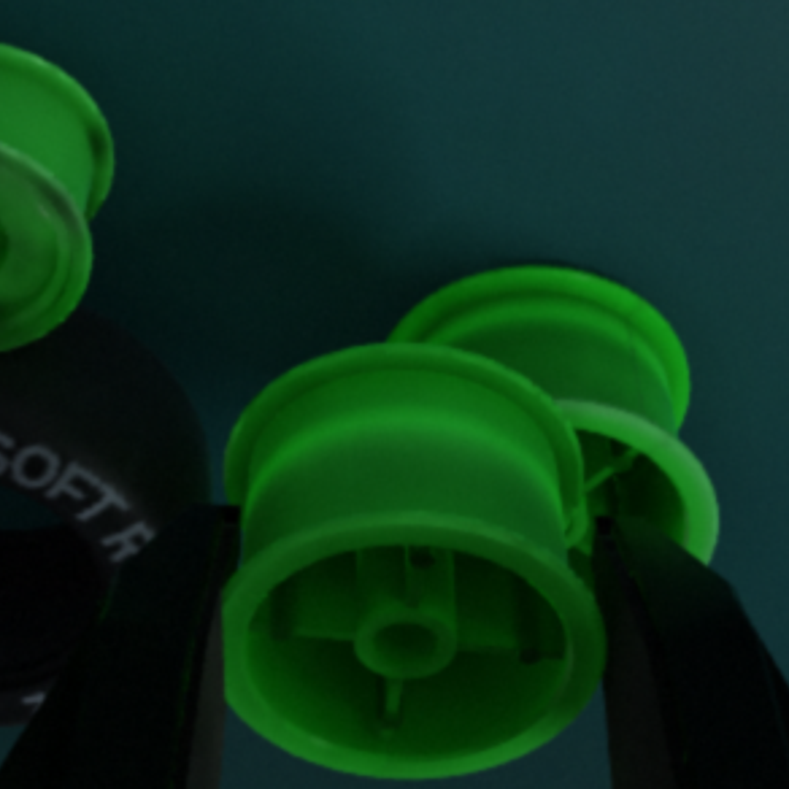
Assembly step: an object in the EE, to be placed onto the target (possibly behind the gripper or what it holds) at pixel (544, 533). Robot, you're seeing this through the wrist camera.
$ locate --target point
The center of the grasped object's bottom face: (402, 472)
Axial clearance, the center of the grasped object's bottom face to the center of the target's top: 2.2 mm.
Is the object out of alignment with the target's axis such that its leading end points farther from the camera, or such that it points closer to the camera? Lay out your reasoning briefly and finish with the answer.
Leading end at (402, 472)
20 mm back along its center line: (405, 652)
If it were straight, that would be at (403, 647)
The difference has a component of 5.2 px farther from the camera
At about 8.07 px/mm, that's 5.2 / 8.07 = 0.6 mm
Its back end leans asin(0.6 / 20) = 2° that way, so its leading end points closer to the camera
Answer: Closer
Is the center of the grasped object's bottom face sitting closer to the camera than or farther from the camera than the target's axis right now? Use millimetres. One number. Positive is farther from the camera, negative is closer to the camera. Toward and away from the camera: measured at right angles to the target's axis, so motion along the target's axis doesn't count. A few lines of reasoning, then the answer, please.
Leading end at (402, 472), target at (544, 533)
Gap along the axis ≈ 2.2 mm
Pushed straight on, it lands at (402, 455)
Its miss has a component of 82.0 px closer to the camera
Scale that way ≈ 7.48 px/mm
Offset = 82.0 / 7.48 = 11.0 mm
Answer: -11.0
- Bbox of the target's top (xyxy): [372, 403, 721, 650]
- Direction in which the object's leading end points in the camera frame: [0.03, -0.51, 0.86]
